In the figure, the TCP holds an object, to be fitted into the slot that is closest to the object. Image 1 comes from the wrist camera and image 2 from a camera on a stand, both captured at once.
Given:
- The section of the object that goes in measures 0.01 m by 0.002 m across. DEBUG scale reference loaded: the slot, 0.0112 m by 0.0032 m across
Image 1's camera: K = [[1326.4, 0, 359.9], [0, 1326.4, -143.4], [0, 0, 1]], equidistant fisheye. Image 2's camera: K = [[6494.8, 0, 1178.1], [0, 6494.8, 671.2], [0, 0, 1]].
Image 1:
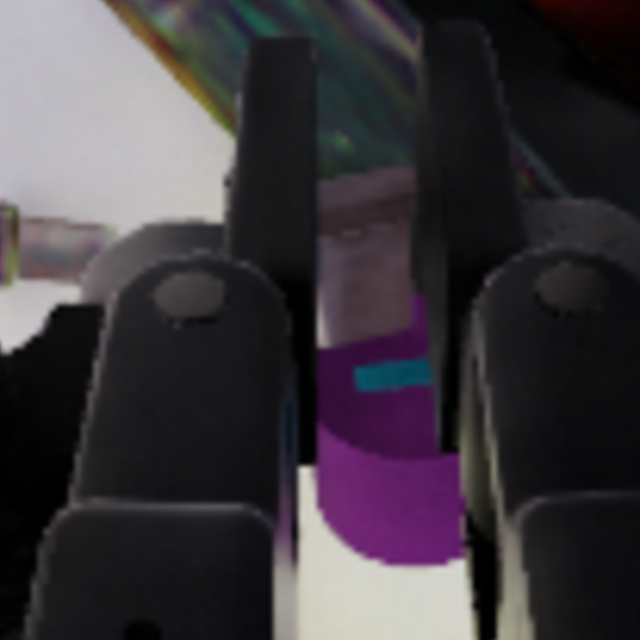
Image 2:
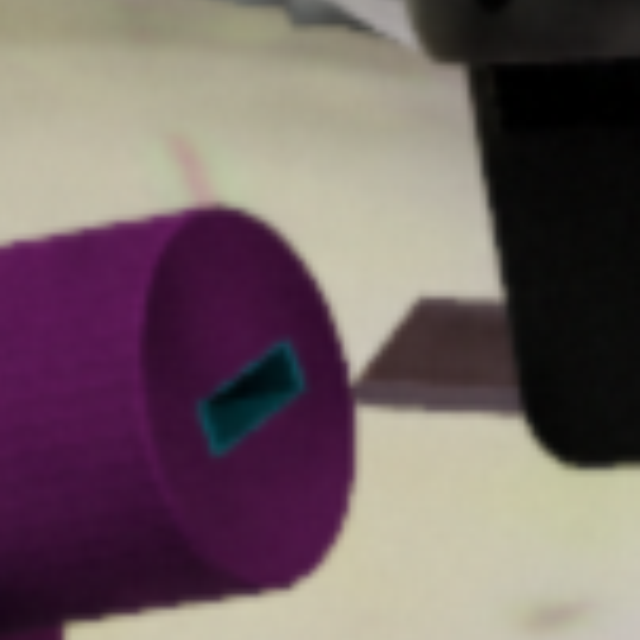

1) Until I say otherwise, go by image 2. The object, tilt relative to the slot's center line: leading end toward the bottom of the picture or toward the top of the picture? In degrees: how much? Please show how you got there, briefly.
Leading end at (387, 350)
10 mm back along its center line: (524, 357)
If it were straight, that would be at (520, 327)
The difference has a component of 31.2 px toward the bottom of the picture
At about 15.73 px/mm, that's 31.2 / 15.73 = 2.0 mm
Its tail end leans asin(2.0 / 10) = 12° that way, so its leading end points toward the top of the picture
=> 12° up
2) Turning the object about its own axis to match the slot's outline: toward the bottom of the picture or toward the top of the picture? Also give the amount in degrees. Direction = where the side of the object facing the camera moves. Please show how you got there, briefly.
Across its leading end, its midline runs from (383, 337) to (391, 363)
Matched to the slot, that would run from (385, 335) to (389, 365)
So it's rolled about 14° toward the bottom of the picture
=> 14° up
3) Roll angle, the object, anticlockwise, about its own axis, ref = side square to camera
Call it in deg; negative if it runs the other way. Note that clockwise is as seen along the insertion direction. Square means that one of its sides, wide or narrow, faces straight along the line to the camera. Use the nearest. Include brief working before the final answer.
Across its leading end, its midline runs from (383, 337) to (391, 363)
Square to the camera, that would run from (388, 334) to (386, 366)
So it's rolled about 36° anticlockwise
=> 36
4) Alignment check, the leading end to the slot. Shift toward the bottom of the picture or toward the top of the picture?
down
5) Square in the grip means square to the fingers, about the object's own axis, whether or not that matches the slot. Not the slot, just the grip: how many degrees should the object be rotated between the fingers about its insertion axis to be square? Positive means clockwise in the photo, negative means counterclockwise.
19°
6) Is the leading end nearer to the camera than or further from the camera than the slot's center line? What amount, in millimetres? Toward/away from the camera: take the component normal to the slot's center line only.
4.7 mm further
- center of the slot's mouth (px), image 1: (412, 372)
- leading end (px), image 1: (366, 335)
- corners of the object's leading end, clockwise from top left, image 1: (319, 340), (406, 319), (412, 330), (325, 351)
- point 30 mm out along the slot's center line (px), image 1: (406, 181)
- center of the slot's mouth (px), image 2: (251, 397)
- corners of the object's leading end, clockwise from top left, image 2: (416, 294), (424, 320), (357, 407), (349, 381)
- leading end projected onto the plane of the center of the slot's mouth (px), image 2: (286, 368)
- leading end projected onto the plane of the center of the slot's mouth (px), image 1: (369, 379)
